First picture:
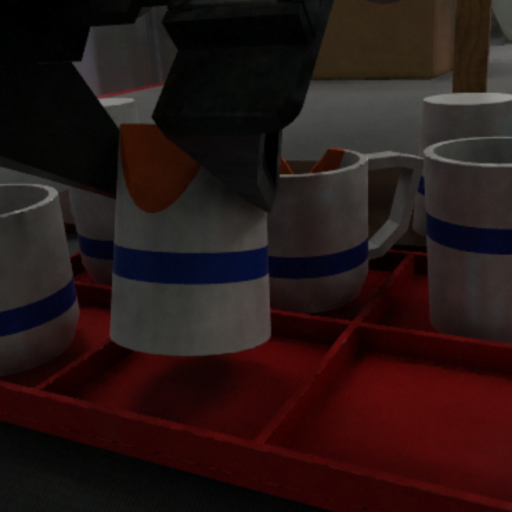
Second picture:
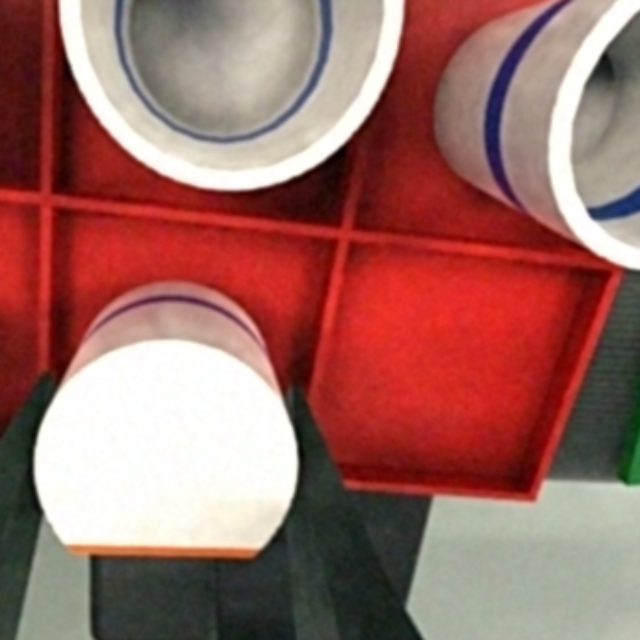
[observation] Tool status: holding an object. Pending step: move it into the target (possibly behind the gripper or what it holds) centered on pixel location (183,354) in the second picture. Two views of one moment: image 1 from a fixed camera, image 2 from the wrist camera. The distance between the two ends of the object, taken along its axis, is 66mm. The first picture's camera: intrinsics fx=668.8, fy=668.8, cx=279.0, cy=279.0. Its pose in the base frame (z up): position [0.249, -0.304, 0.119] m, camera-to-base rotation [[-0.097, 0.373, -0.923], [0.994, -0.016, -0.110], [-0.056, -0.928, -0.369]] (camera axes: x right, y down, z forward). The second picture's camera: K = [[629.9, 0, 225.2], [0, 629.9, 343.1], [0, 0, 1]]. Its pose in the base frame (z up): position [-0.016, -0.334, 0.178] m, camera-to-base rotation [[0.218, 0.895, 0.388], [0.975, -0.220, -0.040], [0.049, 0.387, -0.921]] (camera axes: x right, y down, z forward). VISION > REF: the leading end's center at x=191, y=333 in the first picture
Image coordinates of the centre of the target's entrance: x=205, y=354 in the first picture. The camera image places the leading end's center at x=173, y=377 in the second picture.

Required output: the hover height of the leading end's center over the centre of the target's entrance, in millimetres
9.1 mm

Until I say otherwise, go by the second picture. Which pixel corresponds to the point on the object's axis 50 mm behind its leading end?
x=169, y=438

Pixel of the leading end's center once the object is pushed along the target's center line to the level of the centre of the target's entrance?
x=174, y=363

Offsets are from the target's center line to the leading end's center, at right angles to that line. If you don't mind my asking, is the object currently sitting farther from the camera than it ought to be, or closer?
farther

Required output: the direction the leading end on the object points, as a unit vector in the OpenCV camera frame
[-0.06, -0.18, 0.98]

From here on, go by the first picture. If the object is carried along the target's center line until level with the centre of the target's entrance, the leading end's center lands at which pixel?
x=194, y=357

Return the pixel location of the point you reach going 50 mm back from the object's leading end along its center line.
x=192, y=179

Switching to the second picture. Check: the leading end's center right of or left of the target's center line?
Left

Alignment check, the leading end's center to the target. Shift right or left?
Right

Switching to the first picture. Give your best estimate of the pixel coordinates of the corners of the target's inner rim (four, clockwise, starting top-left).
x=38, y=390, x=173, y=298, x=350, y=323, x=253, y=441

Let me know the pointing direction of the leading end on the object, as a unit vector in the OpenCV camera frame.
[-0.03, 0.98, 0.18]

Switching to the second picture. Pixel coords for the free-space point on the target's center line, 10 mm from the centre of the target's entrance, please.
x=183, y=369

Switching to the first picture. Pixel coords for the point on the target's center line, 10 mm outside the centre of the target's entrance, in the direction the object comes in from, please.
x=202, y=327

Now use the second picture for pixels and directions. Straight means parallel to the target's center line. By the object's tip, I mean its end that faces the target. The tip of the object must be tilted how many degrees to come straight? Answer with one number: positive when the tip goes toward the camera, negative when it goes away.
+12°

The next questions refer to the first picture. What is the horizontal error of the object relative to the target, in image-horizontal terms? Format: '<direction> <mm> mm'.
left 3.7 mm

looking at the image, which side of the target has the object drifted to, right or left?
left

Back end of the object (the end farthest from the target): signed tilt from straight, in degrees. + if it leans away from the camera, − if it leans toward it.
11°

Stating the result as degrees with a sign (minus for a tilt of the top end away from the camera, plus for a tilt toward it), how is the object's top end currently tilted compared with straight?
-11°

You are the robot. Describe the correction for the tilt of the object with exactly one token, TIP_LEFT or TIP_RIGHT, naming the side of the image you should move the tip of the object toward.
TIP_RIGHT

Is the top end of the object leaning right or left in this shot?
Right.
